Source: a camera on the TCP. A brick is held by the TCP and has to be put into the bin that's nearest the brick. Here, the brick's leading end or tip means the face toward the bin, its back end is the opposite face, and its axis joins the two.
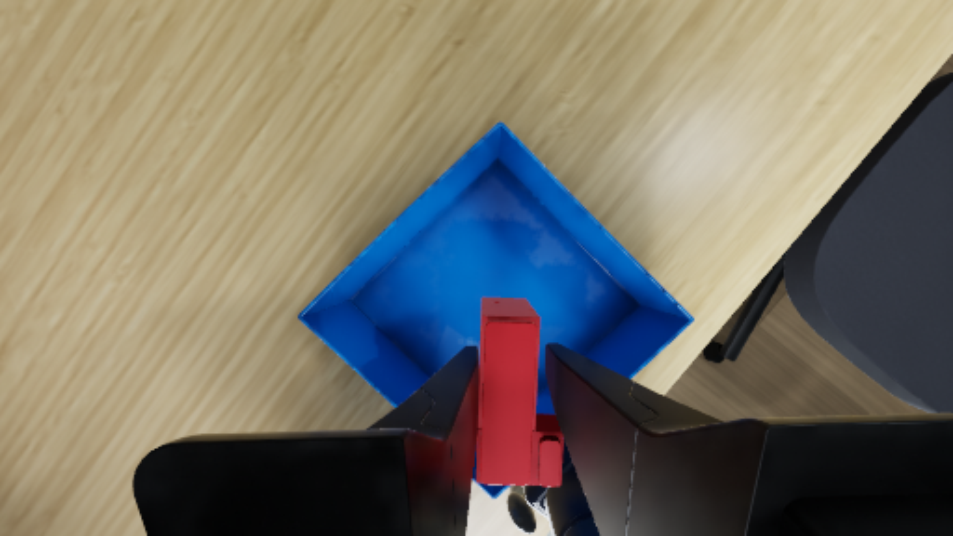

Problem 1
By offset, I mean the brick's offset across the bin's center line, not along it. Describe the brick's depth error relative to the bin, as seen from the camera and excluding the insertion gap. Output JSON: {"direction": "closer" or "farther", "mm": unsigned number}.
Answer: {"direction": "farther", "mm": 14}
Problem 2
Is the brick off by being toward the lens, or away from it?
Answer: Away from the lens, 14 mm.
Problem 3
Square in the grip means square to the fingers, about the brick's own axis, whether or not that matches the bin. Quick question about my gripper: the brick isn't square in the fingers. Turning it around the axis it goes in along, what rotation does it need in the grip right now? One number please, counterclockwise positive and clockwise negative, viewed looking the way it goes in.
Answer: 3°
